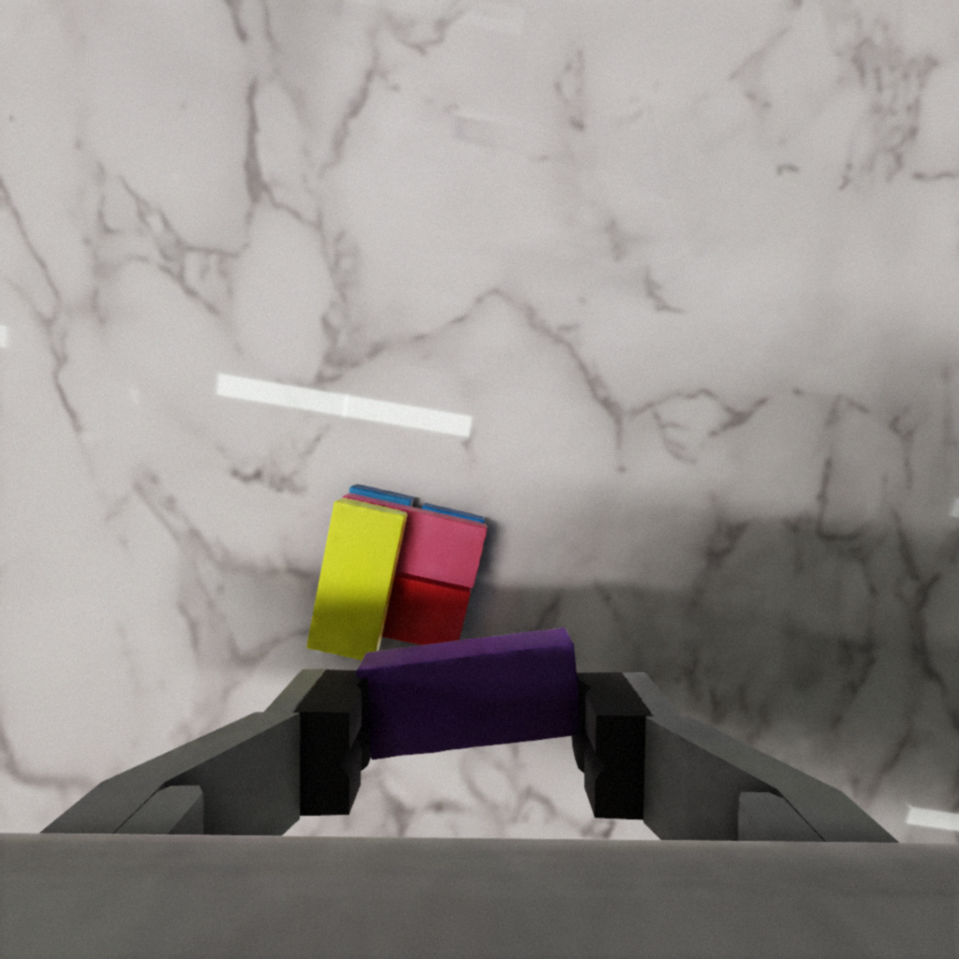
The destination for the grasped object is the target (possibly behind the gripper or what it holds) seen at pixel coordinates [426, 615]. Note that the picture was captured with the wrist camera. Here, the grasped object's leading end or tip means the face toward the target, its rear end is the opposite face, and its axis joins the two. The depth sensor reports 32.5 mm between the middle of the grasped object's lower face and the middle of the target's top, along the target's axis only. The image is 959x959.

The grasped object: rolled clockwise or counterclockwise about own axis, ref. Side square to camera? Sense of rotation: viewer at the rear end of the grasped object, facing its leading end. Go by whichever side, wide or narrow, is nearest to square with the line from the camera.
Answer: counterclockwise

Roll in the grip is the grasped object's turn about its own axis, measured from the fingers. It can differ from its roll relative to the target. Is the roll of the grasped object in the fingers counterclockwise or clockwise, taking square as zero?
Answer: counterclockwise

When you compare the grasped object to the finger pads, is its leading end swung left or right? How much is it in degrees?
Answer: 0°

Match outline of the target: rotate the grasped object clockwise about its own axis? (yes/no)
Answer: yes

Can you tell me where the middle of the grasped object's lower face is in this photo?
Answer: [471, 681]

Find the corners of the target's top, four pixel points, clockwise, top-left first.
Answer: [394, 575], [471, 592], [457, 654], [380, 638]

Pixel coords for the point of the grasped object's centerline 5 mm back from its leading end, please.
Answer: [470, 696]

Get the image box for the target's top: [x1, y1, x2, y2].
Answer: [380, 575, 471, 654]

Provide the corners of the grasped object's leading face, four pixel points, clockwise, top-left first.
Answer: [364, 651], [566, 626], [575, 711], [379, 735]

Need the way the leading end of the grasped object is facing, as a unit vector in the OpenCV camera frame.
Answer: [0.00, -0.10, 0.99]

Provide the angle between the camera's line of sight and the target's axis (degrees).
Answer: 26°

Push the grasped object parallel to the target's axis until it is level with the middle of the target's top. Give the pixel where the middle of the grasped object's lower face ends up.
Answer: [472, 614]
